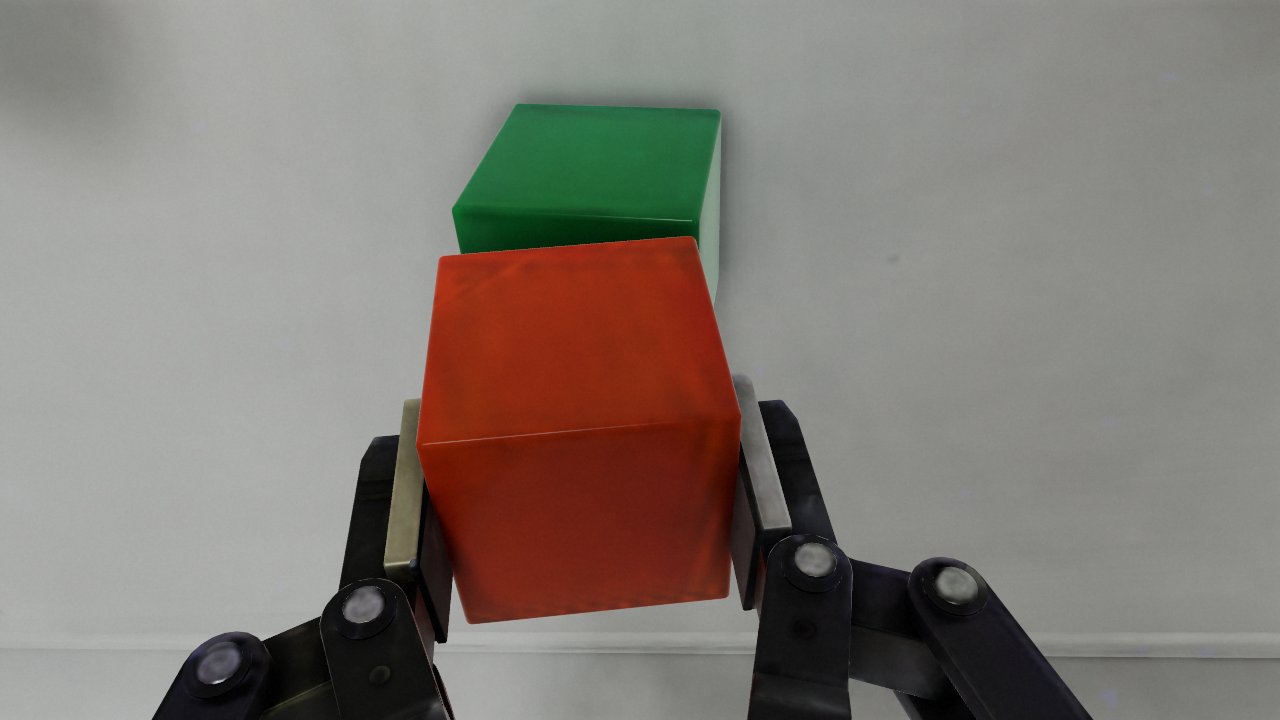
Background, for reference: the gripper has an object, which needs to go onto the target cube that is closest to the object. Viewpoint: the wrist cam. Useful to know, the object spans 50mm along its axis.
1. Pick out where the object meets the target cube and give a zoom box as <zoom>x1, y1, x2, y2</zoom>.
<zoom>380, 100, 900, 620</zoom>
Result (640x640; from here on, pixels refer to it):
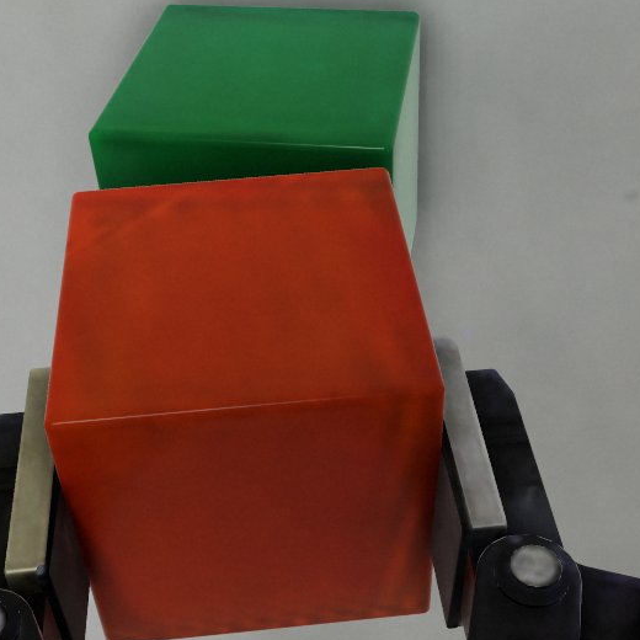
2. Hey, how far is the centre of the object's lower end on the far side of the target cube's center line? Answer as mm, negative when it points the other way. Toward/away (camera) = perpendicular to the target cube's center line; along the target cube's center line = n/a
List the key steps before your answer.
Leading end at (242,296), target cube at (247,261)
Gap along the axis ≈ 7.4 mm
Pushed straight on, it lands at (251,269)
Its miss has a component of 6.7 px away from the camera
Scale that way ≈ 4.38 px/mm
Offset = 6.7 / 4.38 = 1.5 mm
Answer: 1.5
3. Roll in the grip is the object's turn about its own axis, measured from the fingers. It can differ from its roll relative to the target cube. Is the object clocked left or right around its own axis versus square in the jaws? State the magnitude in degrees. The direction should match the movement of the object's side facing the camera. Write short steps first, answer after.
Across its leading end, its midline runs from (96,308) to (386,284)
Square in the fingers, that would run from (96,308) to (386,284)
So it's rolled about 0°
Answer: 0°
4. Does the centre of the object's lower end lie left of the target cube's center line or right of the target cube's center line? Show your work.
Leading end at (242,296), target cube at (247,261)
Gap along the axis ≈ 7.4 mm
Pushed straight on, it lands at (251,269)
Its miss has a component of 6.0 px right
Scale that way ≈ 5.74 px/mm
Offset = 6.0 / 5.74 = 1.0 mm
Answer: right
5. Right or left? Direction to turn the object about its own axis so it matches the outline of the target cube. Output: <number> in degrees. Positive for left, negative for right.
1
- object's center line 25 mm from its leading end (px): (250,401)
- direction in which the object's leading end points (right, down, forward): [-0.10, -0.66, 0.75]
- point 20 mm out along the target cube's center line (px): (221,337)
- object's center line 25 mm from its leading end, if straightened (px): (207,399)
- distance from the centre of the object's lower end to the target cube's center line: 1.9 mm
